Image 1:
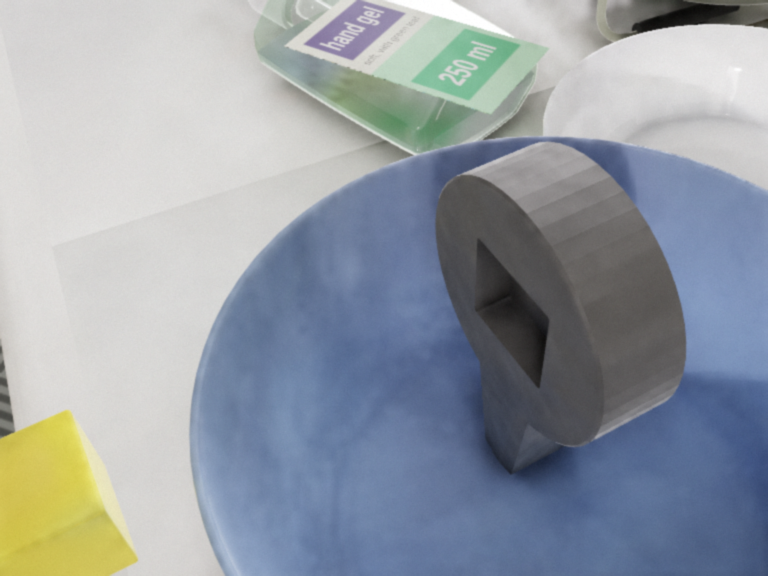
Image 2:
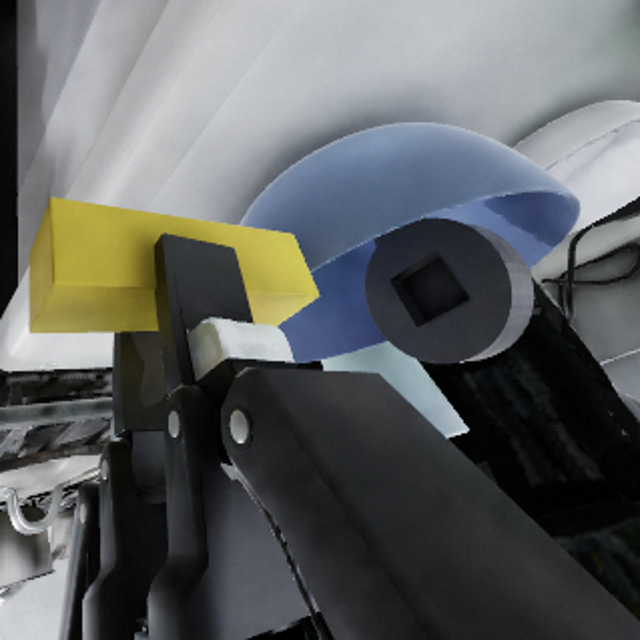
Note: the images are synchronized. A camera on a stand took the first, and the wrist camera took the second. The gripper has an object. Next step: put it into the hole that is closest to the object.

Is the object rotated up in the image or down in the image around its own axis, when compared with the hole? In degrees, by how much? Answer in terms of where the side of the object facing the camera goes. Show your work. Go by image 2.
Across its leading end, its midline runs from [271, 253] to [294, 314]
Matched to the hole, that would run from [270, 254] to [295, 314]
So it's rolled about 1° down in the image
=> 1 degree down
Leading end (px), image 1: [104, 485]
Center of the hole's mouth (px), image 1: [508, 313]
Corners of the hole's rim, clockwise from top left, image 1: [477, 236], [549, 318], [539, 390], [474, 309]
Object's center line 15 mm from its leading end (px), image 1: [32, 519]
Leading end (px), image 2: [282, 282]
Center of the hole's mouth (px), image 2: [426, 288]
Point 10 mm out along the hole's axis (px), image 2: [414, 288]
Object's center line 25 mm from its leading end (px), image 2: [223, 278]
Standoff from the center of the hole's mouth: 96.2 mm
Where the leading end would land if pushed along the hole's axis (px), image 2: [434, 289]
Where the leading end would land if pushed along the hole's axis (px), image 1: [501, 299]
